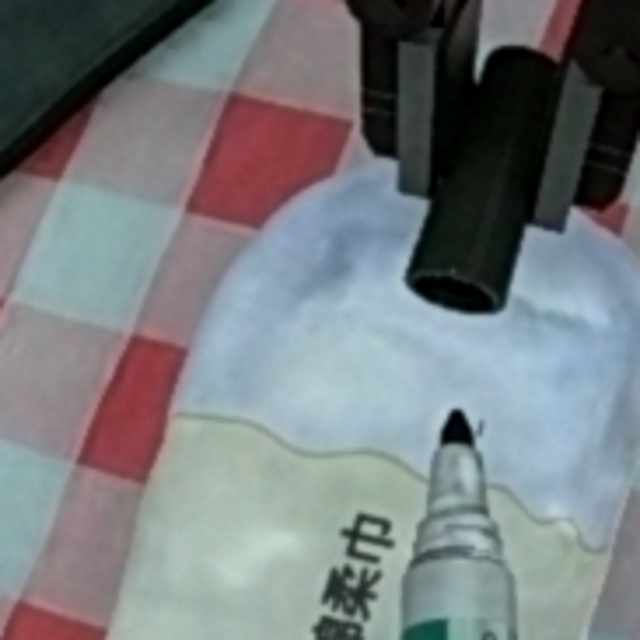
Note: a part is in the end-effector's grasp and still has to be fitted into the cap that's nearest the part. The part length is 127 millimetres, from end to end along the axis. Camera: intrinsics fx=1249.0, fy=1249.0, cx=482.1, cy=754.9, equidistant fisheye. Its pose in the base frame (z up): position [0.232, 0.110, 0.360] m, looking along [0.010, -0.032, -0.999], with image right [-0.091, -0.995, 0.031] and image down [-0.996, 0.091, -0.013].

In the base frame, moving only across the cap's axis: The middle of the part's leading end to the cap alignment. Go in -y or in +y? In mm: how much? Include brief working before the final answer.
Move right ≈ -5.4 mm, along [-0.35, -0.93, -0.08]
Move away from the camera ≈ 5.3 mm, along [0.03, 0.08, -1.00]
y: -5.4 × -0.93 + 5.3 × 0.08 = 5.4 mm
Final answer: +y, 5.4 mm
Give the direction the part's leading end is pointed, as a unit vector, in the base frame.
[0.97, -0.08, -0.24]
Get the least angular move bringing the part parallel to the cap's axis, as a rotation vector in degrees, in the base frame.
[-5, -13, -15]
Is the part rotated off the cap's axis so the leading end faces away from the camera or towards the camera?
Away
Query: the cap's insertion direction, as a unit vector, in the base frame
[0.94, -0.35, 0.00]
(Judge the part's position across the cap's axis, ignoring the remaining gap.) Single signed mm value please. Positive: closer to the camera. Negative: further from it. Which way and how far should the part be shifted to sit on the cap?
-5.3
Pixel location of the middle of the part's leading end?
[456, 410]
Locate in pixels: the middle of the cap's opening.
[454, 293]
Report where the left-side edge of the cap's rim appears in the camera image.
[413, 282]
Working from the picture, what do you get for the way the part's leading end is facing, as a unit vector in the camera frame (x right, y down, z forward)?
[-0.02, -0.97, 0.25]
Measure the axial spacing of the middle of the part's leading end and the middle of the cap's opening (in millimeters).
19.5 mm
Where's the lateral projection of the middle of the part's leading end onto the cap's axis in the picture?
[418, 409]
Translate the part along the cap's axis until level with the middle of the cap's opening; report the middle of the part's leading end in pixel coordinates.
[491, 291]
